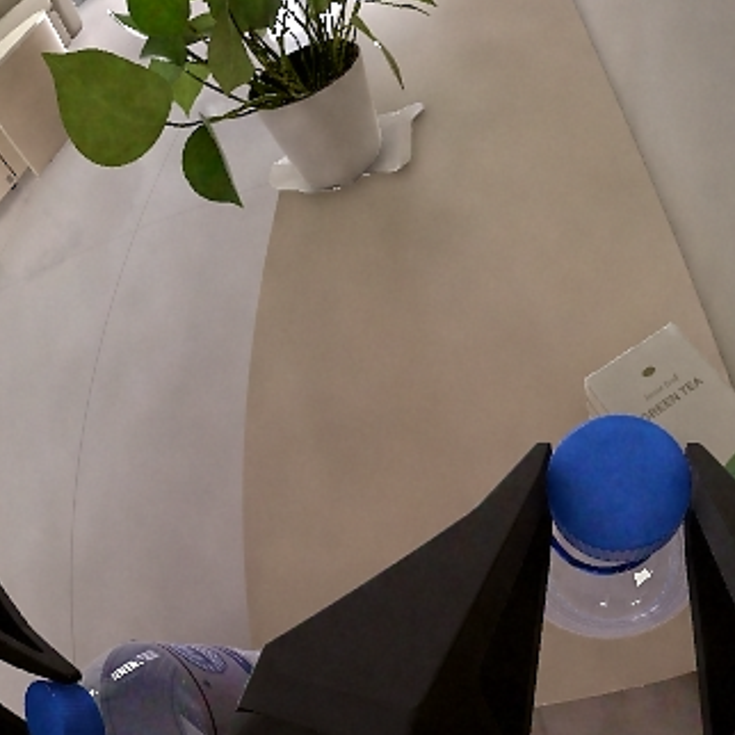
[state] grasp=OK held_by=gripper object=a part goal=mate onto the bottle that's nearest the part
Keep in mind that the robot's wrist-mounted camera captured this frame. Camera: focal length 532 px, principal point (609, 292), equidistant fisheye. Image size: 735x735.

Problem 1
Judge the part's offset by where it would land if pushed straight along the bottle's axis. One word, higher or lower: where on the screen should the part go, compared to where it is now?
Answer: lower
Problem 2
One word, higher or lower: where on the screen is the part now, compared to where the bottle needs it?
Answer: higher
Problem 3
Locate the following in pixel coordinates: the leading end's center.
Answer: (618, 495)
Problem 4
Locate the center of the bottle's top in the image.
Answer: (604, 506)
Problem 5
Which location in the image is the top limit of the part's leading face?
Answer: (617, 432)
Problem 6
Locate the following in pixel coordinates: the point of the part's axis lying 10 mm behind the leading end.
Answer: (618, 482)
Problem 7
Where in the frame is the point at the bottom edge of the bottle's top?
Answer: (604, 563)
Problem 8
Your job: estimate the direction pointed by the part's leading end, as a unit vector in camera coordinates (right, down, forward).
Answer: [0.00, 0.59, 0.80]
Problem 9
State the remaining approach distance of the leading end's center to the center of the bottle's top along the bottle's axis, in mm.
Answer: Unclear from nearly end-on: about 0 to 10 mm. A look from the side would settle it.
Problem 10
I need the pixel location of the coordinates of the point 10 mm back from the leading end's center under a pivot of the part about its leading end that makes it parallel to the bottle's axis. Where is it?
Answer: (618, 485)
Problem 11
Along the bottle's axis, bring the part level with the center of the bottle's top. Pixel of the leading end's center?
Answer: (618, 499)
